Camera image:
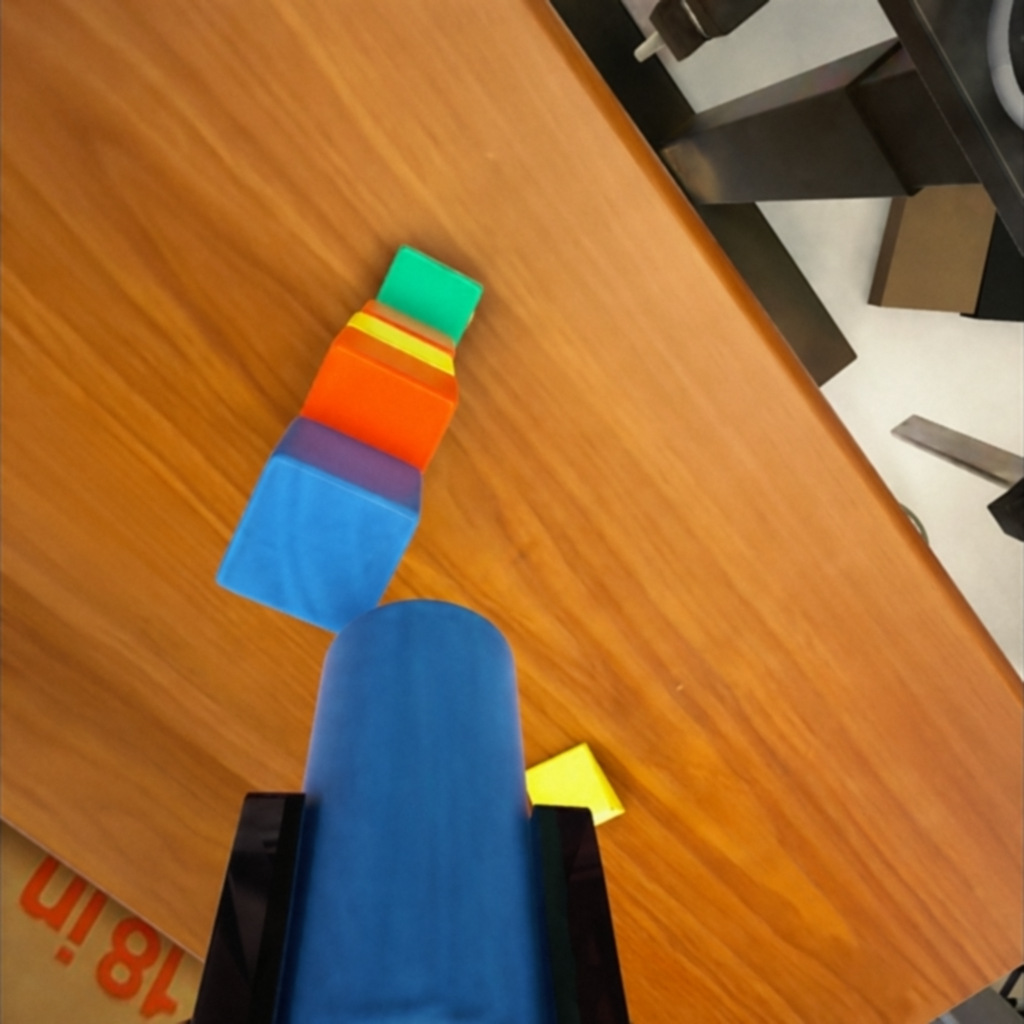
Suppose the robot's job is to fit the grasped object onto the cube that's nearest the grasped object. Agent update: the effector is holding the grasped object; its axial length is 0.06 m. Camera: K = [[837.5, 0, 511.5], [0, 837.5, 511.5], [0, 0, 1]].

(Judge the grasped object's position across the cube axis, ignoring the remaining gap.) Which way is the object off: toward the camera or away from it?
Away from the camera, 4 mm.
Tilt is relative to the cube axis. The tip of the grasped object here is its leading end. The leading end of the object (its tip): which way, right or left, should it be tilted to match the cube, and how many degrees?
Right, 2°
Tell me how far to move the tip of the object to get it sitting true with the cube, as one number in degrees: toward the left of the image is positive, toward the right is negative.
-2°
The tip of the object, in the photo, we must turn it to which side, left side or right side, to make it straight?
right
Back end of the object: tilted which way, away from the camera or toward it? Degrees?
Away from the camera, 13°
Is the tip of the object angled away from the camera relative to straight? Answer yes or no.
no
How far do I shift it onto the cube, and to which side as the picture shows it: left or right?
21 mm to the left
